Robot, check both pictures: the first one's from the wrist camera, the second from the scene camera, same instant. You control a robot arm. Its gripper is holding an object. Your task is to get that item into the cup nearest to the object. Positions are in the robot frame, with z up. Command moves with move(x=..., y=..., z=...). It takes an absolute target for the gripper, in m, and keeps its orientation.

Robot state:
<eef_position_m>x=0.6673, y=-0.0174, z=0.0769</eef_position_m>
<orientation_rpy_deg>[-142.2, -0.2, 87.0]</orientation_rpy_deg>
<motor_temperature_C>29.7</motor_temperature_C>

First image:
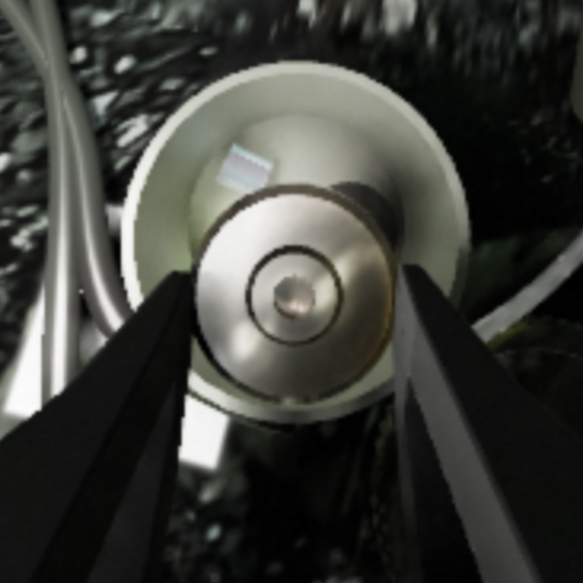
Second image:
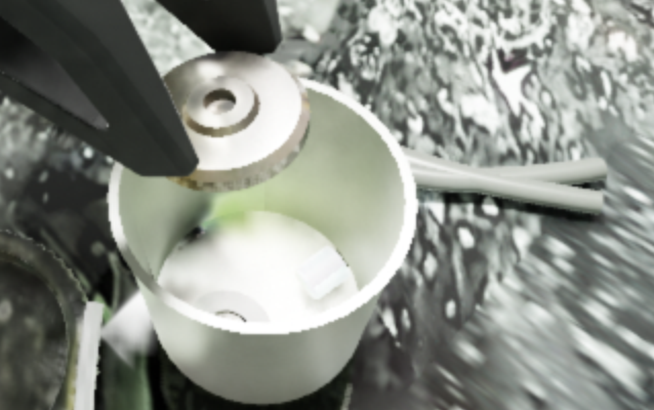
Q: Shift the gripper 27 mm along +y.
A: move(x=0.6673, y=0.0096, z=0.0769)
